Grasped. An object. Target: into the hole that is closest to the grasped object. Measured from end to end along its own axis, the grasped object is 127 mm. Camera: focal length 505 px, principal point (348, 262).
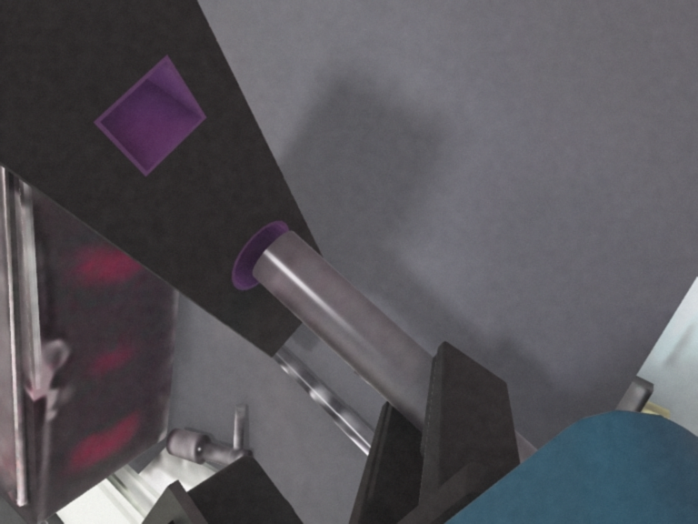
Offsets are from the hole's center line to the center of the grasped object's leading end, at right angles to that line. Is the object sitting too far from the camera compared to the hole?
No
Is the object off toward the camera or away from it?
toward
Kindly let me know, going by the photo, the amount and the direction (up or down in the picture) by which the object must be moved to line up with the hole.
Down, 3.1 mm
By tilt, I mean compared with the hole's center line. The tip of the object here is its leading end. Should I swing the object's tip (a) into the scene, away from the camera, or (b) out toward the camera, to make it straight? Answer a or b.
a
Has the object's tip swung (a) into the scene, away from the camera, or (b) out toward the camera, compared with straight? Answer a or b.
b
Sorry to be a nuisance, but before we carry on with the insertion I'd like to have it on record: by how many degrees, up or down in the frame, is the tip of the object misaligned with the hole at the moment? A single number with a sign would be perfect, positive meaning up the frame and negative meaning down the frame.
+4°
